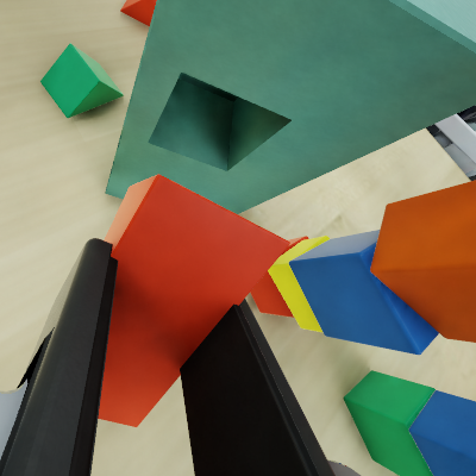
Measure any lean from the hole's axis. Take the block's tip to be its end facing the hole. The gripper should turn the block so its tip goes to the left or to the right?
So the tip goes to the left.

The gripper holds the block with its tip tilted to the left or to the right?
The tip is tilted to the right.

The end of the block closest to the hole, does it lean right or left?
It leans right.

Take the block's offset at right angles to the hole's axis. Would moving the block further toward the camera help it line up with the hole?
No

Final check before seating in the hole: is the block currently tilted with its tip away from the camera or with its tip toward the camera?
It is tilted with its tip 12.9° toward the camera.

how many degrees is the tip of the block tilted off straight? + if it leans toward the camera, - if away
+12.9°

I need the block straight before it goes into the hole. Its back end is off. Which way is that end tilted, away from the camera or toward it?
Away from the camera.

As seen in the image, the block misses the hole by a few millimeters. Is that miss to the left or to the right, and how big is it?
To the left, 0.7 mm

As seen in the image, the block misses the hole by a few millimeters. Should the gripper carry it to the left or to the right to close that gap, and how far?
To the right, 0.7 mm
